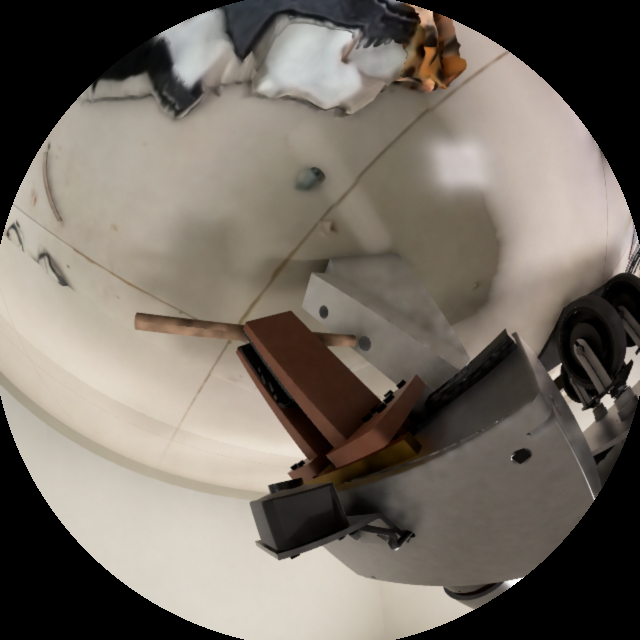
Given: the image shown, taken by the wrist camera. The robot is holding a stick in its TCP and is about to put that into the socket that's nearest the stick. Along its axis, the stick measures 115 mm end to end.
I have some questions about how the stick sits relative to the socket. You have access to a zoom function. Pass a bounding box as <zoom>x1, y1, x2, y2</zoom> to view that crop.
<zoom>290, 290, 390, 390</zoom>
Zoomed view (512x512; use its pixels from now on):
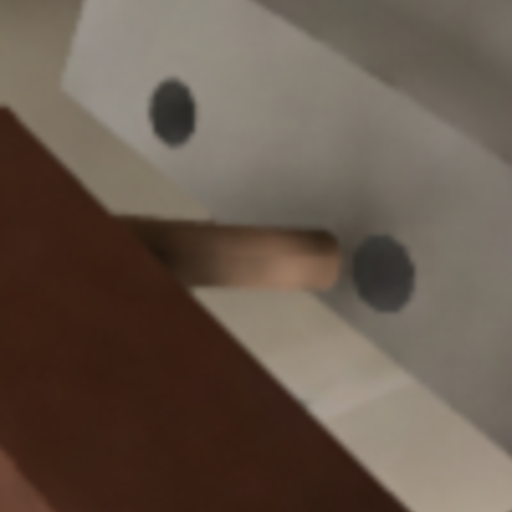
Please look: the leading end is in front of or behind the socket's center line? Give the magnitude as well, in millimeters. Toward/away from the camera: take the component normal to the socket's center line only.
behind, 6.0 mm
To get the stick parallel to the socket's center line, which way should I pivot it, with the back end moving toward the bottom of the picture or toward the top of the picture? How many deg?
down, 13 deg
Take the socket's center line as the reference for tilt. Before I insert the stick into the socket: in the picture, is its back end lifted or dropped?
Lifted
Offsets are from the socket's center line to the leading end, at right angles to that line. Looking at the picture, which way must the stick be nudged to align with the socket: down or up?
Down
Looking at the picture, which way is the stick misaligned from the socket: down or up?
Up
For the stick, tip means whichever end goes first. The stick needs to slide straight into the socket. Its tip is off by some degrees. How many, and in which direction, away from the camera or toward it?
8 degrees, toward the camera.
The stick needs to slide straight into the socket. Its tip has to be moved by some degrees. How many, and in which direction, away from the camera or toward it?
8 degrees, away from the camera.
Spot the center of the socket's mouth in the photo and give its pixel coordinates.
(383, 273)
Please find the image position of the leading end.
(322, 259)
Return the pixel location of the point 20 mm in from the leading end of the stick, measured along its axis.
(178, 250)
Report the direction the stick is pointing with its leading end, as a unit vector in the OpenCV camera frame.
[0.85, 0.10, 0.52]
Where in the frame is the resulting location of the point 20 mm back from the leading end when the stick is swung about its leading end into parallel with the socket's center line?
(200, 286)
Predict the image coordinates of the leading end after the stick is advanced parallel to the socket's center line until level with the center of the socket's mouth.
(337, 255)
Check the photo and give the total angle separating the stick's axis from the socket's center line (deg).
15 deg
